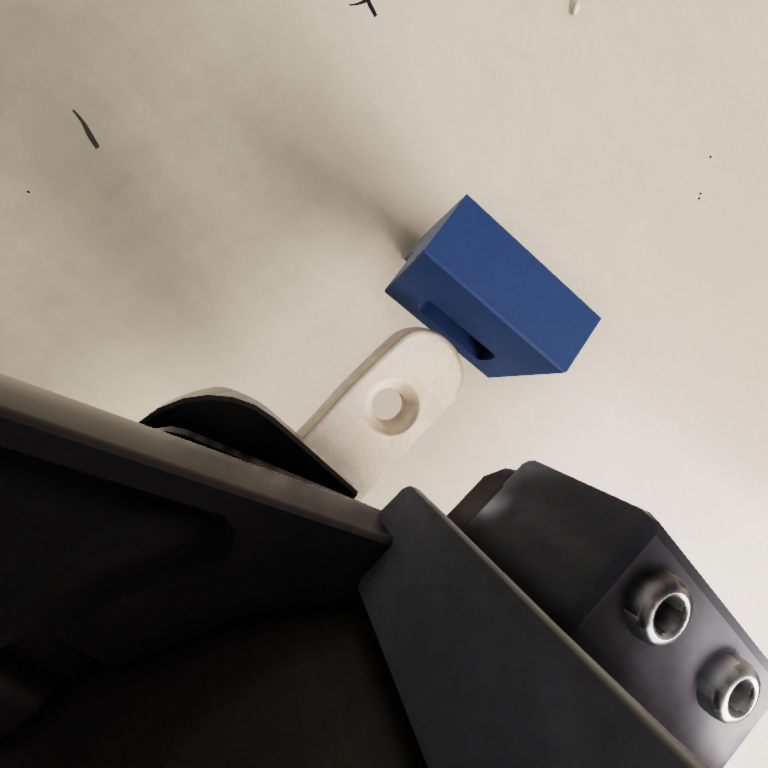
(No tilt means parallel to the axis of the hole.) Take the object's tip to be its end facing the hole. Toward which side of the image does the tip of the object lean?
Right
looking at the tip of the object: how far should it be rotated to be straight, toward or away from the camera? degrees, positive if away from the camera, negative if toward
+1.5°
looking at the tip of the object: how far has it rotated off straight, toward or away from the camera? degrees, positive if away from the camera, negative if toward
-1.5°
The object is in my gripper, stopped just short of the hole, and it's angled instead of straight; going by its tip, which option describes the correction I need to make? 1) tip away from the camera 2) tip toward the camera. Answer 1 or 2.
1
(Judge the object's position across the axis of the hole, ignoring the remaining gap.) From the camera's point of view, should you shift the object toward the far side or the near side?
The far side
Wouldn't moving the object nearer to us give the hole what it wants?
No
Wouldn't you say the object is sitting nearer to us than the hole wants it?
Yes
